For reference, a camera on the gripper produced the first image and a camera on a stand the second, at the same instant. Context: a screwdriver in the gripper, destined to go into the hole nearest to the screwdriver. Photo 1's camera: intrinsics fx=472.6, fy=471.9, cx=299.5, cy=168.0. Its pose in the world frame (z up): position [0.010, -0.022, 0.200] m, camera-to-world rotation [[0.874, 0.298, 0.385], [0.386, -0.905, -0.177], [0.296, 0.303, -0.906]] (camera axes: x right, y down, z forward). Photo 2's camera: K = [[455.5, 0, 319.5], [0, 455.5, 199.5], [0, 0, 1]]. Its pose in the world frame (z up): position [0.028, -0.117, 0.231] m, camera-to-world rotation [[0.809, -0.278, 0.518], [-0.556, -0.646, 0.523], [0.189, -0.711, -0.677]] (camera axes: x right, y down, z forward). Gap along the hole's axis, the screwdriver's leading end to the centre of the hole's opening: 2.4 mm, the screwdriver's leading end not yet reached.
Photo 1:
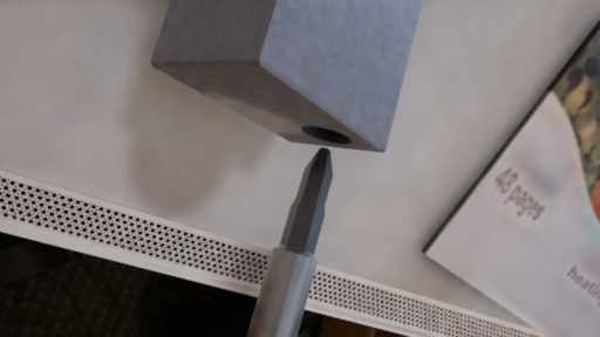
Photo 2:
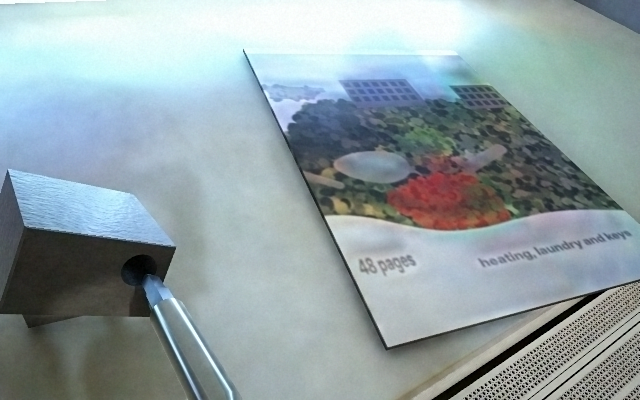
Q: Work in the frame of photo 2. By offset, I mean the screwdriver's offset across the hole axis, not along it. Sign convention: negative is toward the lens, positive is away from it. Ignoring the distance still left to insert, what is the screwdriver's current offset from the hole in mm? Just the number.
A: 2

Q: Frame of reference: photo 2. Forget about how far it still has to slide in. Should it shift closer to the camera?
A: Yes

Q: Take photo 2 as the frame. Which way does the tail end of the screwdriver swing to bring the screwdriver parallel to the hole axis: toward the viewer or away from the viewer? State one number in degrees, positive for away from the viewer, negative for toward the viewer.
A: 5

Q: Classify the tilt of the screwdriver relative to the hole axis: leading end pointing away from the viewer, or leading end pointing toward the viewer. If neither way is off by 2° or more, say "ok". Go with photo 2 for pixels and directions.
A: away

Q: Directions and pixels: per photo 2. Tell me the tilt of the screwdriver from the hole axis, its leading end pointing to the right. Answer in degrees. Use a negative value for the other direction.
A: 2

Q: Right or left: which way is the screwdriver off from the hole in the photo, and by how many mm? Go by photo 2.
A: Right, 1 mm

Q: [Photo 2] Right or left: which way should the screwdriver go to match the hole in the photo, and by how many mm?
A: Left, 1 mm
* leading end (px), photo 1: (325, 149)
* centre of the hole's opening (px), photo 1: (326, 135)
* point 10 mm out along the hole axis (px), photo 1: (313, 183)
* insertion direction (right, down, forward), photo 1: [0.26, -0.95, 0.15]
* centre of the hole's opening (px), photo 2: (139, 270)
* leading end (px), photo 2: (147, 276)
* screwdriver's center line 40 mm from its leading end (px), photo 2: (190, 354)
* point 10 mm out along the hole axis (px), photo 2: (150, 287)
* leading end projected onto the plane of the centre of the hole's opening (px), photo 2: (144, 272)
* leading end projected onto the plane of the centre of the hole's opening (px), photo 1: (328, 138)

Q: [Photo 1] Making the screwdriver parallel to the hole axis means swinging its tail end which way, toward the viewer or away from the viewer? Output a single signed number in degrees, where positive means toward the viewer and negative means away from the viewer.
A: -5

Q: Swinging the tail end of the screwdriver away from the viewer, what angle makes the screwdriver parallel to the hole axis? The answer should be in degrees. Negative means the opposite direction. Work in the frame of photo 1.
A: 5
